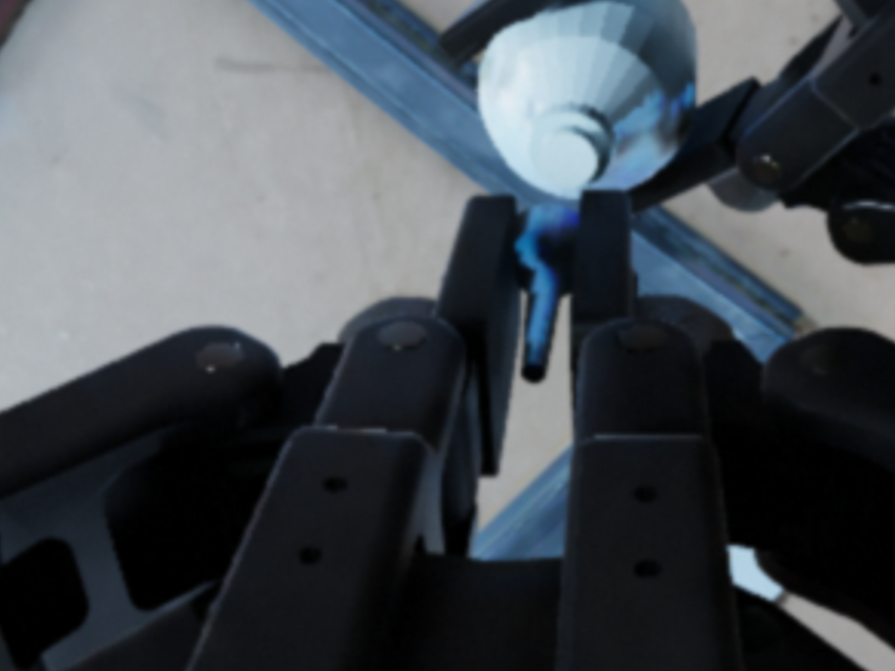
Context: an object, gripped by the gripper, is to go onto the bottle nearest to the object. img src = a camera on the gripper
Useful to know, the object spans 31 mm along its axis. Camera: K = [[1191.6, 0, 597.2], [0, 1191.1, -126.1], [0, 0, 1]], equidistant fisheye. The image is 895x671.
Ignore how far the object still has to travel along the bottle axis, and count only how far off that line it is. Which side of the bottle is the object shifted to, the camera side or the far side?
The far side, 6.9 mm.

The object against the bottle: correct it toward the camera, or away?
toward the camera

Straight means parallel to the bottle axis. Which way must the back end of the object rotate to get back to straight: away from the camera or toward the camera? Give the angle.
Toward the camera, 4.4°

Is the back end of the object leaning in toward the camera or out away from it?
away

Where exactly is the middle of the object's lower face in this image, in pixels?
(549, 244)

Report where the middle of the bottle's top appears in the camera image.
(567, 160)

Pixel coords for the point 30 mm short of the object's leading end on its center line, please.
(530, 363)

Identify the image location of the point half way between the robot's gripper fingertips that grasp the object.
(550, 257)

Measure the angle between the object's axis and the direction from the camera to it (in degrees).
29.0°

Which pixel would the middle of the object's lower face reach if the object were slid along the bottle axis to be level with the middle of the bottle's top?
(559, 201)

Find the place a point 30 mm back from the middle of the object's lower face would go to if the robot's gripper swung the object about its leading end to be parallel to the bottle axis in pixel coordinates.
(527, 346)
